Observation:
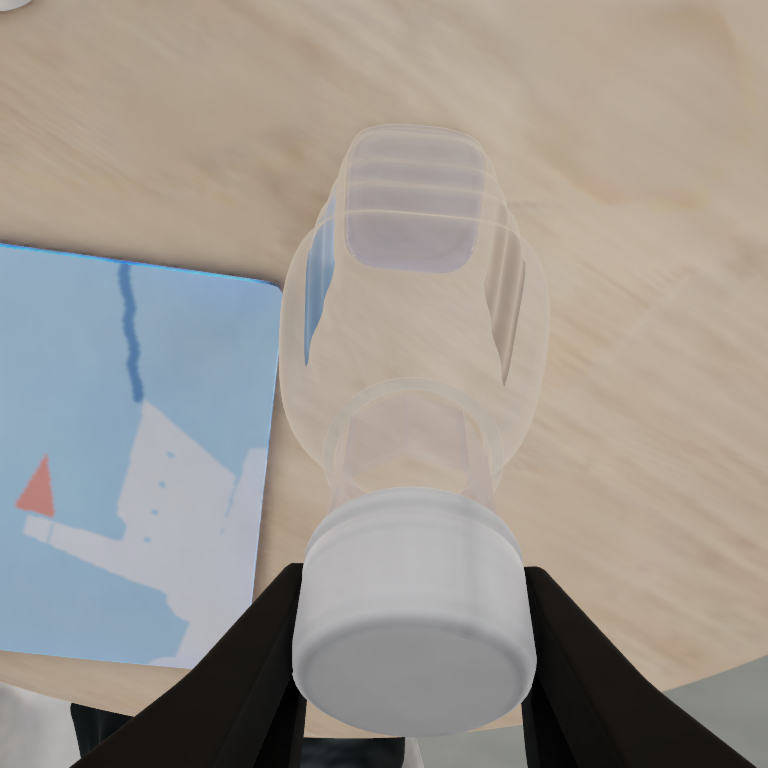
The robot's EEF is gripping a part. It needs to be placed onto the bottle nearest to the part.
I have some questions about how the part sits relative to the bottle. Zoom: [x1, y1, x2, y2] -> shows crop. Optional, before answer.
[210, 330, 590, 710]
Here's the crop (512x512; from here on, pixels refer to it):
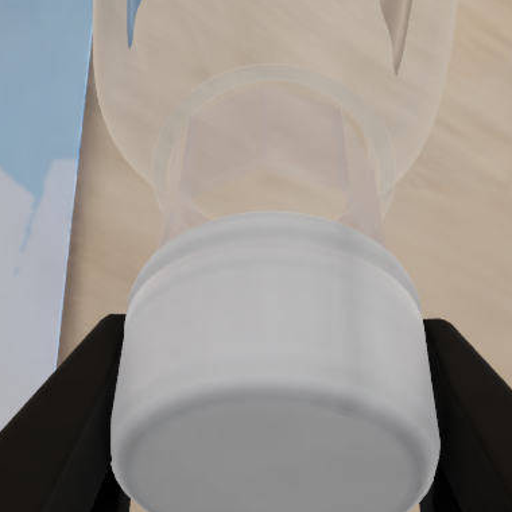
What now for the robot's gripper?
Tilt the part's back end 11° nearer to the camera, pivoting on its leading end. Move the part 1.9 mm nearer to the camera. Then guide it straight on.
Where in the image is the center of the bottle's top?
(269, 254)
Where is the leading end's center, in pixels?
(273, 297)
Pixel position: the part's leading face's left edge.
(136, 295)
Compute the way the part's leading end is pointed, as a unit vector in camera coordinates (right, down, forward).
[0.04, -0.63, 0.78]
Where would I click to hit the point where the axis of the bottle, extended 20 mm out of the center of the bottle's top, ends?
(269, 382)
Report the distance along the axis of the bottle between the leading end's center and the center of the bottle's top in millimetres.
5.4 mm
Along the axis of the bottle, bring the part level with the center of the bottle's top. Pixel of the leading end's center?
(273, 266)
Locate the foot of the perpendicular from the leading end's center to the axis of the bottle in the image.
(269, 285)
